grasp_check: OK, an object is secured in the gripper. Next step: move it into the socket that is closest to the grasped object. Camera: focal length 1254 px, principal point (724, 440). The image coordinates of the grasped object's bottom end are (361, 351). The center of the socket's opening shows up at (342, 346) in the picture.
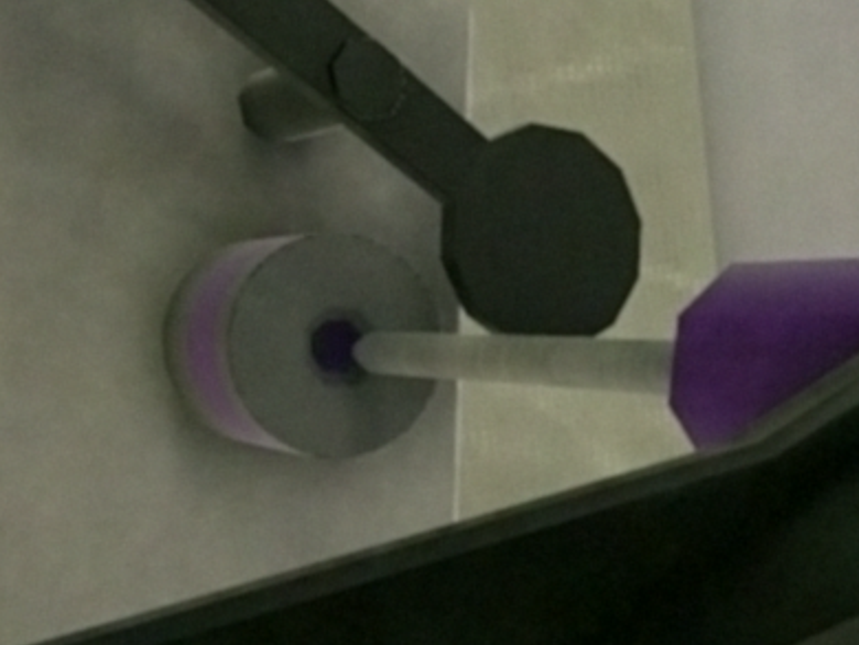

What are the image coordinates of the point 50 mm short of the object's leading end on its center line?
(600, 364)
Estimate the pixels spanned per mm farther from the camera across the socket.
7.7
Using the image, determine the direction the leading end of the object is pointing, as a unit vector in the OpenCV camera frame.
[-0.67, -0.08, 0.74]
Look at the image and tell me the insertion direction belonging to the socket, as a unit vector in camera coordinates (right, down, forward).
[-0.66, -0.08, 0.75]
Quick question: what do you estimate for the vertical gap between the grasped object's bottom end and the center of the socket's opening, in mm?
1 mm
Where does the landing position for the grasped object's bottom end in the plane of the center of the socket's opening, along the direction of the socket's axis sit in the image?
(358, 351)
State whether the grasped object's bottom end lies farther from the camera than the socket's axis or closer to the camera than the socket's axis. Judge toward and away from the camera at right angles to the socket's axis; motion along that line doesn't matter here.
Farther
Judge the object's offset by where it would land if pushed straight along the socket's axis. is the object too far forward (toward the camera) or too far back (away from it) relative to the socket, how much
too far back, 2 mm
